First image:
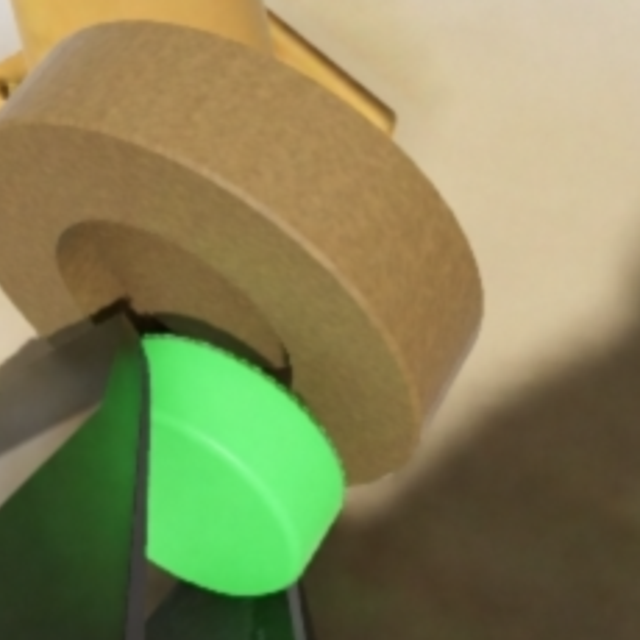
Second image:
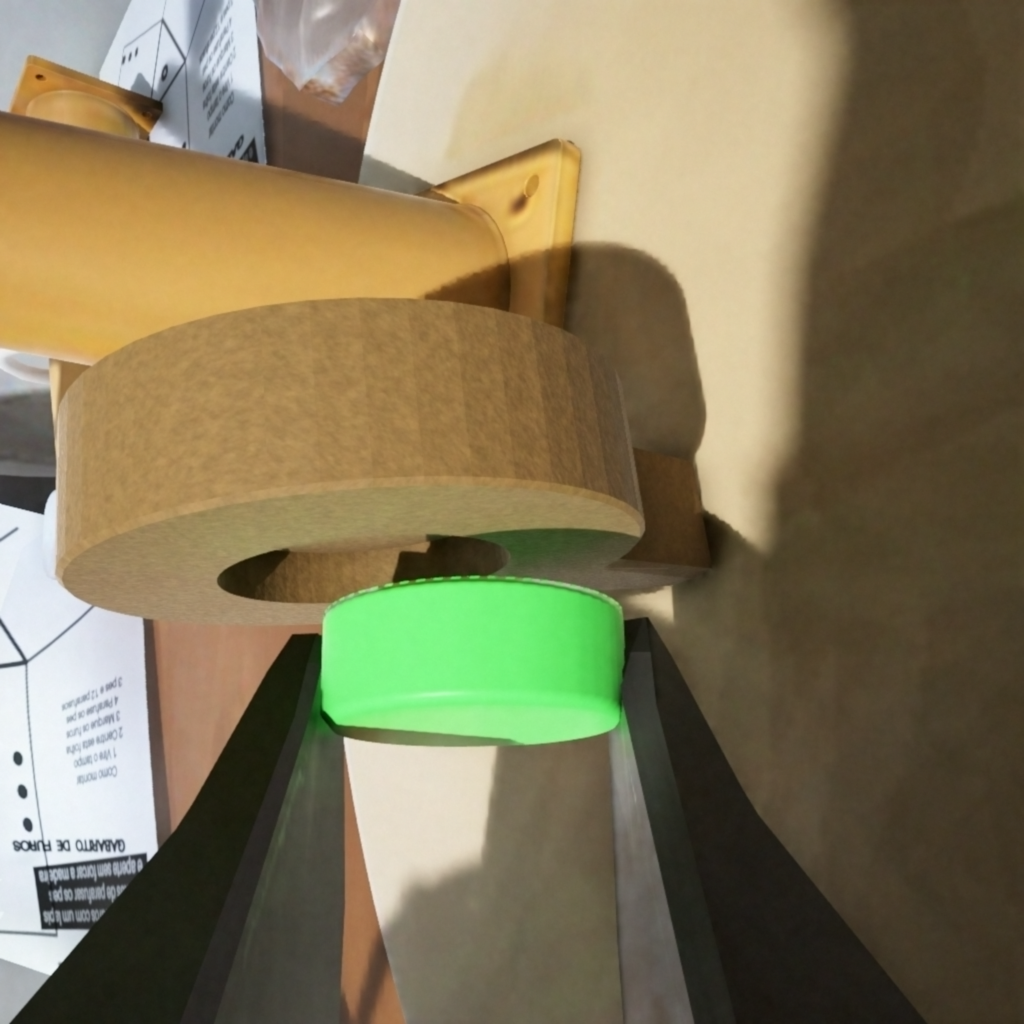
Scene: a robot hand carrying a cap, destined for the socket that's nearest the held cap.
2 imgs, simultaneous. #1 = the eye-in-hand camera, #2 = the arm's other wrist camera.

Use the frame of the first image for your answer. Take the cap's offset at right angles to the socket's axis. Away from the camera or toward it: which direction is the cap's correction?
Toward the camera.

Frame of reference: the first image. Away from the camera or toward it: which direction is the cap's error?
Away from the camera.

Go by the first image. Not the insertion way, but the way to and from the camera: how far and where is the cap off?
2.2 mm too far from the camera

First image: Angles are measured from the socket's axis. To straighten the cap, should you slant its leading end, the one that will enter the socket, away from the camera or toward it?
toward

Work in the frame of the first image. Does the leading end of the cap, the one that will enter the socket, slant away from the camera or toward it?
away

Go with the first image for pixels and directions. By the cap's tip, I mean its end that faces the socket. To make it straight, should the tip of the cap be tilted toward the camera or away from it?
The tip should be tilted 8° toward the camera.

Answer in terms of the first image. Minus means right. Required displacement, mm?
13.3 mm
